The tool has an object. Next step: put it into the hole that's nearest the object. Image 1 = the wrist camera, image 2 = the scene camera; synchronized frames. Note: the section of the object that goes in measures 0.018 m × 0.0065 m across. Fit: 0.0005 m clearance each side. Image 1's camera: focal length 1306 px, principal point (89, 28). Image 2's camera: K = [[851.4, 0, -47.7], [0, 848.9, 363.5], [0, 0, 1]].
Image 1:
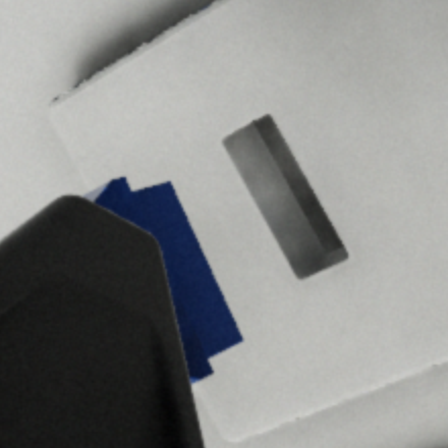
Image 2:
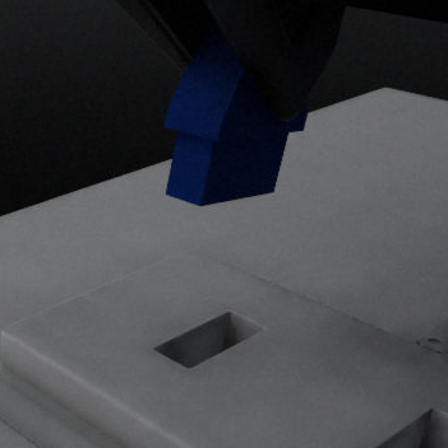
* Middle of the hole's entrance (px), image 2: (210, 338)
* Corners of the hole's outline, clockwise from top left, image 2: (152, 348), (229, 310), (267, 327), (189, 368)
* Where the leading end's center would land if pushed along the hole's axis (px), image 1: (270, 206)
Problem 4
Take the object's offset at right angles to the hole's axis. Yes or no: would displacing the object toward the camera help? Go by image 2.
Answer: Yes
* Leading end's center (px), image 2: (220, 193)
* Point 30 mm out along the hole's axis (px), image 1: (176, 277)
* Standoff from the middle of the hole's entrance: 0.0246 m
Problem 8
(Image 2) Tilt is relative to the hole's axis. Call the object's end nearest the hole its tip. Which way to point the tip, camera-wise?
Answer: Away from the camera.
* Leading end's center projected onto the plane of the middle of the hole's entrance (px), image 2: (198, 333)
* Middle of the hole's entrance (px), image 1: (283, 197)
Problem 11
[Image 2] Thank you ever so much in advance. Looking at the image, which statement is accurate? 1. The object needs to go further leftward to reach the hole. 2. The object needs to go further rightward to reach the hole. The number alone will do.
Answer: 2
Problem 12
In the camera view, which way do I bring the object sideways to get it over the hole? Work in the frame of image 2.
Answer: To the right
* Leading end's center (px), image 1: (183, 270)
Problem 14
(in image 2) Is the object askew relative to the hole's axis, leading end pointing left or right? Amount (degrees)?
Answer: 3° left
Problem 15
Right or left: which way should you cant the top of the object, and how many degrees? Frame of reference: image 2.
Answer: Left, 3 degrees
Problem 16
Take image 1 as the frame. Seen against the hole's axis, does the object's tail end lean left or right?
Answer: Left
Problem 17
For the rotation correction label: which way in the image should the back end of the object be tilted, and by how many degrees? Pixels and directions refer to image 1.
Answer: Right, 6°
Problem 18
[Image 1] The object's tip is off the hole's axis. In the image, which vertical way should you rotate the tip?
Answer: Up
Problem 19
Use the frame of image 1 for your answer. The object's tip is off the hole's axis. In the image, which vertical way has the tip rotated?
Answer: Down
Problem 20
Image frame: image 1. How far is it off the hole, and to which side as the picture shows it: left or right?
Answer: 1.7 mm to the left
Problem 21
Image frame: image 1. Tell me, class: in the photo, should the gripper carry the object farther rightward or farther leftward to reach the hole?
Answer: It should carry it farther rightward.
